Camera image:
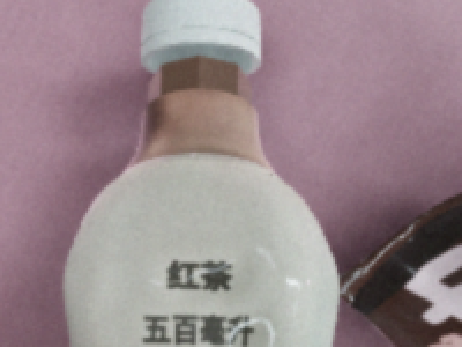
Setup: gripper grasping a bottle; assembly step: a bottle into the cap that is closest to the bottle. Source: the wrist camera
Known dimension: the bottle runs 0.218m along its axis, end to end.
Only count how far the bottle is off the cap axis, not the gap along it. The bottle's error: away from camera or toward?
Toward the camera.

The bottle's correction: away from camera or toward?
Away from the camera.

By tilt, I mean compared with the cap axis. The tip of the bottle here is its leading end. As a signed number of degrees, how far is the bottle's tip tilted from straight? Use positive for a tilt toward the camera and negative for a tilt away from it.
-14°

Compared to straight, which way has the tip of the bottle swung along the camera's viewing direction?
Away from the camera
